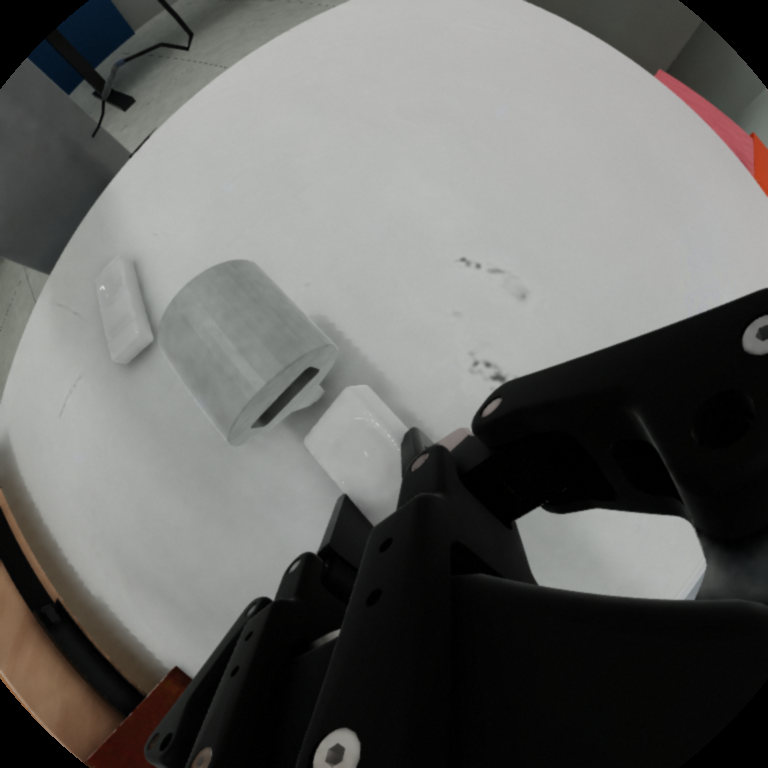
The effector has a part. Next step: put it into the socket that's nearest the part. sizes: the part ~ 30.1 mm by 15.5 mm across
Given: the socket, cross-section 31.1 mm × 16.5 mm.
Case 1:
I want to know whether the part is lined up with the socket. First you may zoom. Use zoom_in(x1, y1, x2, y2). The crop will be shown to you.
zoom_in(220, 300, 440, 520)
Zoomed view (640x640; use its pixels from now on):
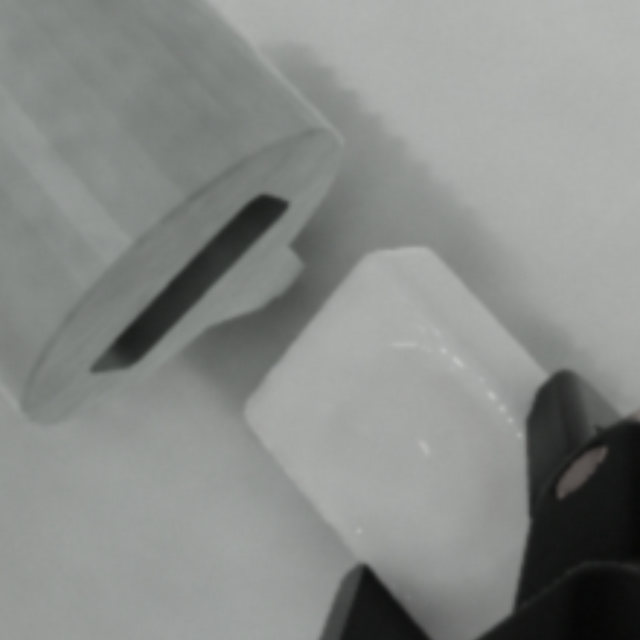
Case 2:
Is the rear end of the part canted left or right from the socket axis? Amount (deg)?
Left, 3°
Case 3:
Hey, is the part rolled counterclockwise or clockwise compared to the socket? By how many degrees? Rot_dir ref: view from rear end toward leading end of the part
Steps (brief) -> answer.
Across its leading end, its midline runs from (265, 399) to (396, 240)
Matched to the socket, that would run from (246, 401) to (411, 244)
So it's rolled about 19° counterclockwise
Answer: Counterclockwise, 19°
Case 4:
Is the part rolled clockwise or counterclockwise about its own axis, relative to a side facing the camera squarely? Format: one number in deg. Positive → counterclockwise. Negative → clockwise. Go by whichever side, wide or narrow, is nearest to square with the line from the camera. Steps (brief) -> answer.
Across its leading end, its midline runs from (265, 399) to (396, 240)
Square to the camera, that would run from (239, 398) to (415, 249)
So it's rolled about 29° counterclockwise
Answer: 29
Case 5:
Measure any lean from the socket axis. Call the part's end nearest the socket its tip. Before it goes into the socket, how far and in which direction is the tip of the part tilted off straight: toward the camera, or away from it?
12° away from the camera
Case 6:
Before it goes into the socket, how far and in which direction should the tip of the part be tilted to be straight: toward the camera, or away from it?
12° toward the camera
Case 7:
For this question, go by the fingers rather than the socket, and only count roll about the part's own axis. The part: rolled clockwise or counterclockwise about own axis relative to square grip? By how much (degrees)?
Counterclockwise, 12°
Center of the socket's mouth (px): (190, 286)
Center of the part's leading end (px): (327, 324)
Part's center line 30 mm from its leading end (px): (484, 505)
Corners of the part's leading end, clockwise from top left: (364, 241), (424, 239), (297, 391), (230, 408)
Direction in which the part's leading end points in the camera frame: [-0.66, -0.70, 0.29]
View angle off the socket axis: 76°
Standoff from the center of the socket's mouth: 14.4 mm
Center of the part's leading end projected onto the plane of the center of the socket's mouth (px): (251, 242)
